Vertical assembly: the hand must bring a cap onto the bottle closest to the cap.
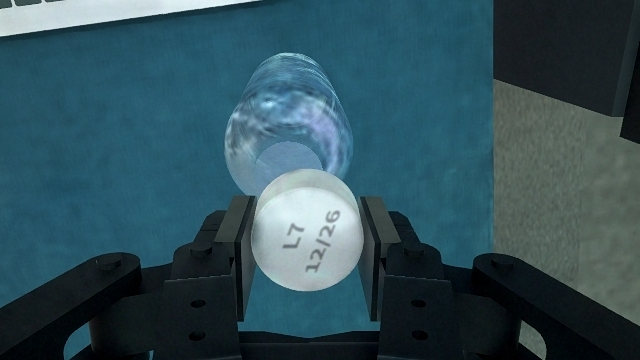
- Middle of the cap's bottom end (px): (307, 218)
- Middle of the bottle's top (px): (288, 175)
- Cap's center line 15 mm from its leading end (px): (307, 237)
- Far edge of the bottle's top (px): (290, 207)
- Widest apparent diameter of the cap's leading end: 104 px
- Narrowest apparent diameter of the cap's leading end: 96 px
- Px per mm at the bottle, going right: 2.7
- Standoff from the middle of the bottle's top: 35.5 mm
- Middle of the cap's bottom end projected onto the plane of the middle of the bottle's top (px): (303, 181)
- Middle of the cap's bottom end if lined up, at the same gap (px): (288, 211)
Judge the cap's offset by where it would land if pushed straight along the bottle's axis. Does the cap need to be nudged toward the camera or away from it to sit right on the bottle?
Toward it
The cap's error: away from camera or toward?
Away from the camera.
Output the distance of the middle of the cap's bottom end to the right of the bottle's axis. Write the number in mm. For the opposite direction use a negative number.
5.6
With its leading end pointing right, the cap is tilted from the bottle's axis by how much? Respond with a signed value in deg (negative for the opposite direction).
1.5
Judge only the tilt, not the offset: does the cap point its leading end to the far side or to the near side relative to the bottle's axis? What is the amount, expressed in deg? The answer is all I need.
Far side, 1.4 degrees
